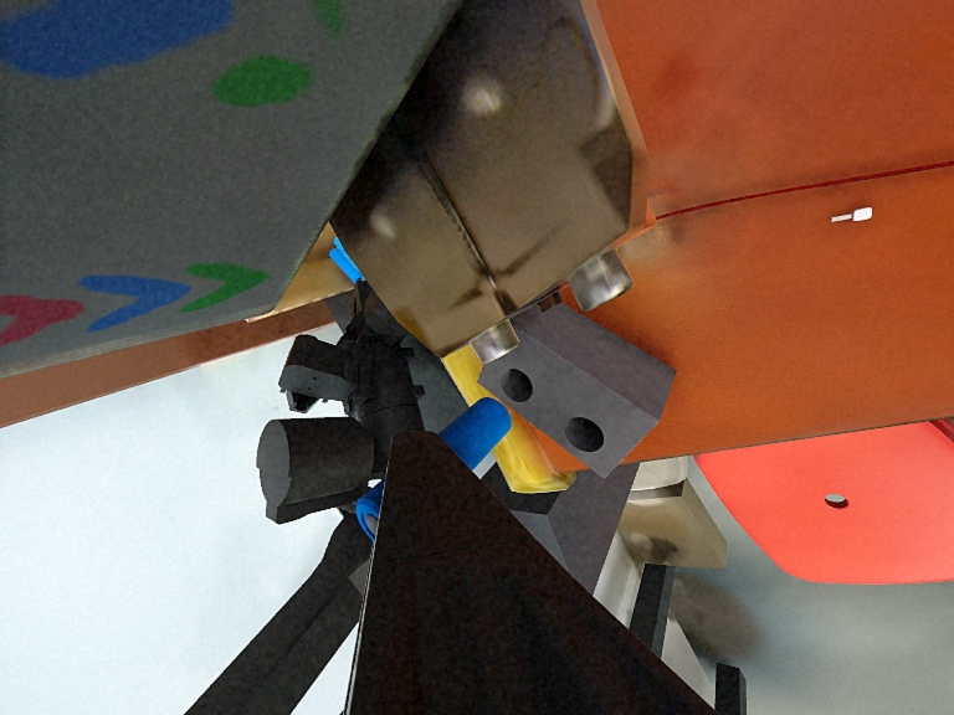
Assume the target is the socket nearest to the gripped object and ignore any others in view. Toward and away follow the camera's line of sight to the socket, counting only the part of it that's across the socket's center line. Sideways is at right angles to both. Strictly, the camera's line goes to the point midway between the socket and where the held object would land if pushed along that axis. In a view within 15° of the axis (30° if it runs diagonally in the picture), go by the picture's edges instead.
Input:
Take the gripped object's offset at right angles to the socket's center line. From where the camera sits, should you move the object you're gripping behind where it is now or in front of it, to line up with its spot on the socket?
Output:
Behind
